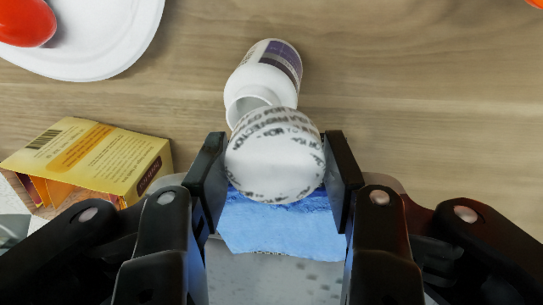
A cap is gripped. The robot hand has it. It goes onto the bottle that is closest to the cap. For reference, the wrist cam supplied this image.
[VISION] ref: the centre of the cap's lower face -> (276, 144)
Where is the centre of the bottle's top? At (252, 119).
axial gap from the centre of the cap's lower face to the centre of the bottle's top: 33.5 mm
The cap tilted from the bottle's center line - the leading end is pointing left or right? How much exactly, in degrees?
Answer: 7.1° left
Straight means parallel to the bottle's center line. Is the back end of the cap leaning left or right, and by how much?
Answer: Right, 7.1°
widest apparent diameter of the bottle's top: 56 px
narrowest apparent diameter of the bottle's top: 46 px
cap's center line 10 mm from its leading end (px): (276, 158)
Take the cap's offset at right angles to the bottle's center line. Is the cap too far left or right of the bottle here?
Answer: right
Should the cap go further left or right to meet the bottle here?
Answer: left
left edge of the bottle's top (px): (225, 110)
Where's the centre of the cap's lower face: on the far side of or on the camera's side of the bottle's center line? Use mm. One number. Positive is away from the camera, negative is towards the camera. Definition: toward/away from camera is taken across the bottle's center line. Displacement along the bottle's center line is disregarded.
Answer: -14.5
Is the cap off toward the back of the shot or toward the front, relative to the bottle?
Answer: Toward the front
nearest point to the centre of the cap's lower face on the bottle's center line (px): (236, 157)
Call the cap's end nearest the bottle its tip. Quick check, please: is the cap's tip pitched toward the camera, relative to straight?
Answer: No
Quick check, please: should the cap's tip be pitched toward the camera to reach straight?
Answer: Yes
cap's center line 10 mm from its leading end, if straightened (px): (272, 158)
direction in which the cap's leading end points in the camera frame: [0.02, -0.60, 0.80]
